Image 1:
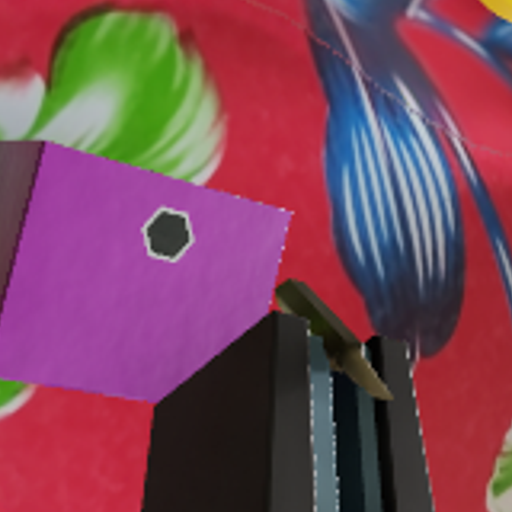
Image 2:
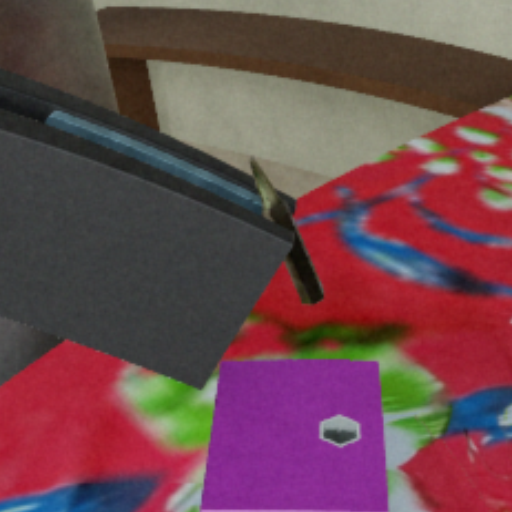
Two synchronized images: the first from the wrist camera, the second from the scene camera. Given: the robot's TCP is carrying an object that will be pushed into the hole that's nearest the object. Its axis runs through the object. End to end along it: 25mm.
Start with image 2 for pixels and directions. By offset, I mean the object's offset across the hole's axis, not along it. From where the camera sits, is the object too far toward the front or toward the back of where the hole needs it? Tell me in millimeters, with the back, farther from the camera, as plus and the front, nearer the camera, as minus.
-2.4 mm
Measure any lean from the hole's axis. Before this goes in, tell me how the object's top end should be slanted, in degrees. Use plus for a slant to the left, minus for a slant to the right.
-18°
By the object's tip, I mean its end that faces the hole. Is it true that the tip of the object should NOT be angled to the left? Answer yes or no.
no
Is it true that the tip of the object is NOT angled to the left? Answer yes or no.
yes
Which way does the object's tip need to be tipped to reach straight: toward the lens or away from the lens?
Away from the lens, by 6°.
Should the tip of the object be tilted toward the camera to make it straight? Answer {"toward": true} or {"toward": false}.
{"toward": false}
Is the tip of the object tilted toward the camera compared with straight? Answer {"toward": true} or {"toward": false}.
{"toward": true}
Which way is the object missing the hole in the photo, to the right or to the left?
It's missing it to the left.
